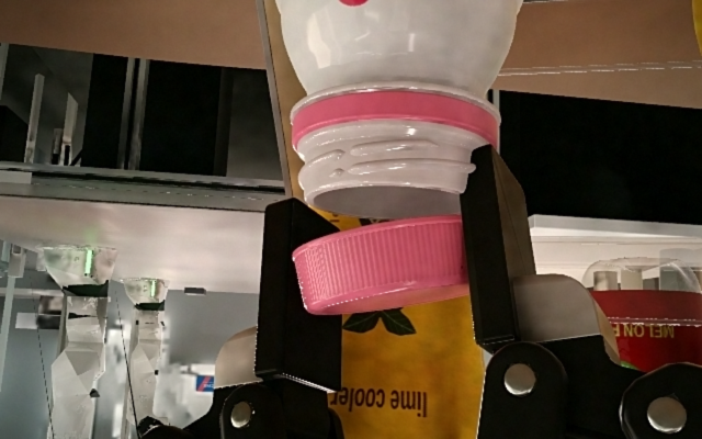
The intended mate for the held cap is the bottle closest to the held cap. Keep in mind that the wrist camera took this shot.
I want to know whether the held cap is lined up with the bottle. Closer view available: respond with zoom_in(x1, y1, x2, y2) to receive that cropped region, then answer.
zoom_in(220, 30, 580, 390)
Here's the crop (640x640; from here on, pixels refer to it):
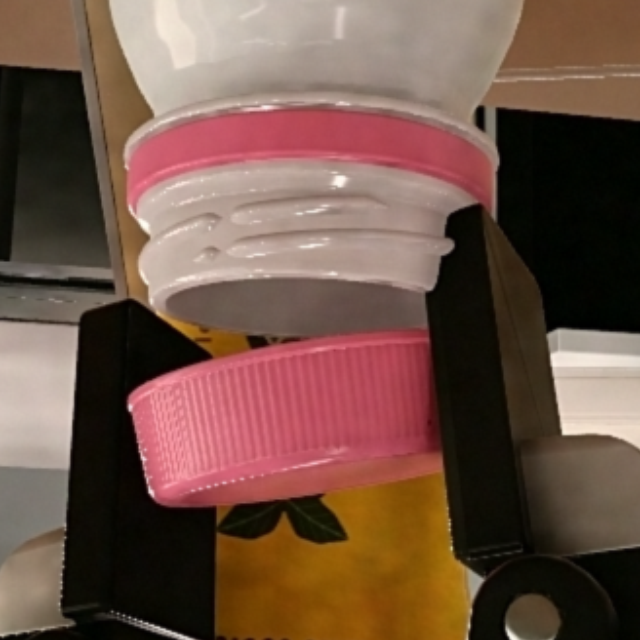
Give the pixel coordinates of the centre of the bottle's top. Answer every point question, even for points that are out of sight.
[304, 311]
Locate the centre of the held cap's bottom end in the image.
[308, 376]
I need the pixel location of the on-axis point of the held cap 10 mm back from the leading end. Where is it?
[322, 463]
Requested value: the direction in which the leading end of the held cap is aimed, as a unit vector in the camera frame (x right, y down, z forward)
[-0.14, -0.97, 0.22]
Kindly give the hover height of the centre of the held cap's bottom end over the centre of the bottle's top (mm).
6.5
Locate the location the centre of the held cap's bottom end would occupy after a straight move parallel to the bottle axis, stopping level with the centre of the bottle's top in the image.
[309, 319]
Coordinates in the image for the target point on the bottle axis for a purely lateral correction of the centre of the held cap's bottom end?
[303, 369]
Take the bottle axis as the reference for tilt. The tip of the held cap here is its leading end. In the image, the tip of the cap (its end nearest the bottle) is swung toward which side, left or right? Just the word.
left
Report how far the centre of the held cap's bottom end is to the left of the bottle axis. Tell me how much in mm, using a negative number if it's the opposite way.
-0.6
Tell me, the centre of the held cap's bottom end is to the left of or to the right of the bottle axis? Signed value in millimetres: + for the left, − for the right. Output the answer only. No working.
-0.6
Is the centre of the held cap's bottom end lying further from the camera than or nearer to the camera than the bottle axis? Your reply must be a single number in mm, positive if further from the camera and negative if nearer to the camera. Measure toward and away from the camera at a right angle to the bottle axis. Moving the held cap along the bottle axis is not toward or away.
4.7
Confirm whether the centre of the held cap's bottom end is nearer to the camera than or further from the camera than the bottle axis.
Further
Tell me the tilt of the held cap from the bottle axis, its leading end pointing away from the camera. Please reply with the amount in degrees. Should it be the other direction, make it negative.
1
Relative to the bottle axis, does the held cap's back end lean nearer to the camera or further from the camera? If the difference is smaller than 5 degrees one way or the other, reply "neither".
neither
